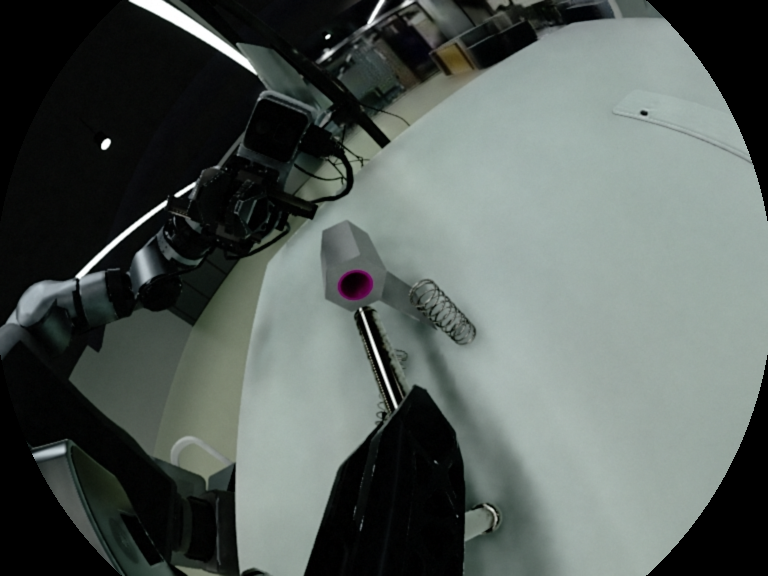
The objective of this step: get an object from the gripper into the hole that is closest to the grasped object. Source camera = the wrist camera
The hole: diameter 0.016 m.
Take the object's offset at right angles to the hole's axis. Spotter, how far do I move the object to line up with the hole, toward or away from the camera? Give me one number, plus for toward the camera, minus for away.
+8.0 mm
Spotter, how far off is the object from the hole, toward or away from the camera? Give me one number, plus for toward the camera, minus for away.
-8.0 mm
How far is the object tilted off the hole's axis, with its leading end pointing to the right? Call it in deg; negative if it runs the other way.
-3
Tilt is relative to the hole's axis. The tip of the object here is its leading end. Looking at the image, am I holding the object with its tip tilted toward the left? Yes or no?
Yes
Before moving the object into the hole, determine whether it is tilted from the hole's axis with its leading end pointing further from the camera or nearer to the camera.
nearer
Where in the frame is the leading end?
(365, 314)
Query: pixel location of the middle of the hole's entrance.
(355, 285)
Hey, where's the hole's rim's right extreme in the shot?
(370, 281)
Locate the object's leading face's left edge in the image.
(353, 318)
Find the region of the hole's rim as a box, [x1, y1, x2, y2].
[340, 272, 370, 298]
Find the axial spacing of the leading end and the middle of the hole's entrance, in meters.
0.0148 m
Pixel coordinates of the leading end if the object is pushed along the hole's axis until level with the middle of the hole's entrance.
(360, 297)
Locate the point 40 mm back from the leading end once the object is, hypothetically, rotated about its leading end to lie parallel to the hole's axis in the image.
(385, 377)
